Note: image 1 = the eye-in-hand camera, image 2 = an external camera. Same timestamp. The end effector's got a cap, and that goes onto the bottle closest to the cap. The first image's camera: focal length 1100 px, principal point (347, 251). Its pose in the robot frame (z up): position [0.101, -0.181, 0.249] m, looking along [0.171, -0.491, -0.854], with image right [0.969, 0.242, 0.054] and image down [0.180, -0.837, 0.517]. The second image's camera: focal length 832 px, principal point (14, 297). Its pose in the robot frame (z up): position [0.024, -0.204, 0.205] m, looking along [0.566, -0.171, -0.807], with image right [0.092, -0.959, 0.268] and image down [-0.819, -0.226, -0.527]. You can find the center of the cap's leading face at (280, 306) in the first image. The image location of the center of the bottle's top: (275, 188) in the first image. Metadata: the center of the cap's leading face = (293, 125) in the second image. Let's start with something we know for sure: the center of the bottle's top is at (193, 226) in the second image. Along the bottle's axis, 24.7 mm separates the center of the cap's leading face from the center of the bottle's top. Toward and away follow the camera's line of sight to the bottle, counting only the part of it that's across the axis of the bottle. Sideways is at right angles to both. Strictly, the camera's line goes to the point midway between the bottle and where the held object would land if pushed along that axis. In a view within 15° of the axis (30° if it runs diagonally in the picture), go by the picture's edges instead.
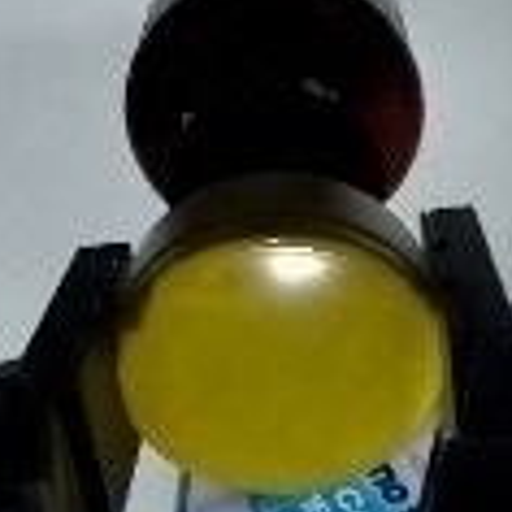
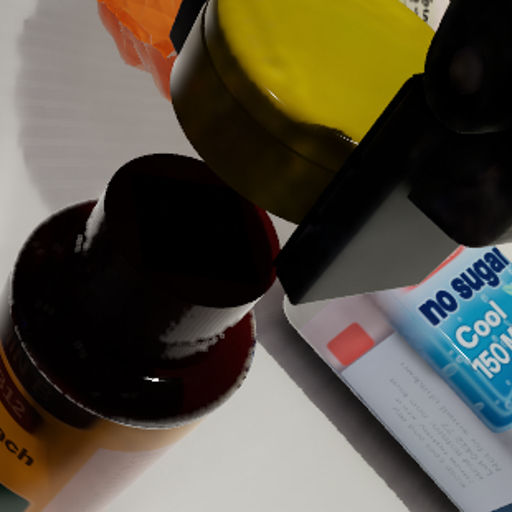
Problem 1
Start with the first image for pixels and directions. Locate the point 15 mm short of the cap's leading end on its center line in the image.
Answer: (281, 379)
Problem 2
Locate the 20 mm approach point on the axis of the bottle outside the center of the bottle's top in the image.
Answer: (275, 259)
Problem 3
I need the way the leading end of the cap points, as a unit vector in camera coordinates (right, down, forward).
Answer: [-0.06, -0.54, 0.84]
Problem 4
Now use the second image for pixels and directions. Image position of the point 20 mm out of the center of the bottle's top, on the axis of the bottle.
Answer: (252, 147)
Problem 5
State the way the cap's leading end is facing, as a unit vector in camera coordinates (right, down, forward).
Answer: [-0.29, 0.53, 0.80]
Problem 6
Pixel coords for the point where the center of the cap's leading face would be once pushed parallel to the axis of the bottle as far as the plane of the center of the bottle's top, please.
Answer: (215, 225)
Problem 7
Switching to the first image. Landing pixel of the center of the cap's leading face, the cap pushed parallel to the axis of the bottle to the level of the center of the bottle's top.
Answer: (279, 213)
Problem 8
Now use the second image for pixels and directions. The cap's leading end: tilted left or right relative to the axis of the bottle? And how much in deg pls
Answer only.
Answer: Left, 0.8 degrees
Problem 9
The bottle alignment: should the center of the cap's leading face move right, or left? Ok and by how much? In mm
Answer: Left, 3 mm
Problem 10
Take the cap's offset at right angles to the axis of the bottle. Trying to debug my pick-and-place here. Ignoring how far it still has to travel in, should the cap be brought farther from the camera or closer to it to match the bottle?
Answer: Closer
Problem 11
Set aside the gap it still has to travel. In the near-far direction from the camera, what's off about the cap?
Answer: It's too far from the camera.
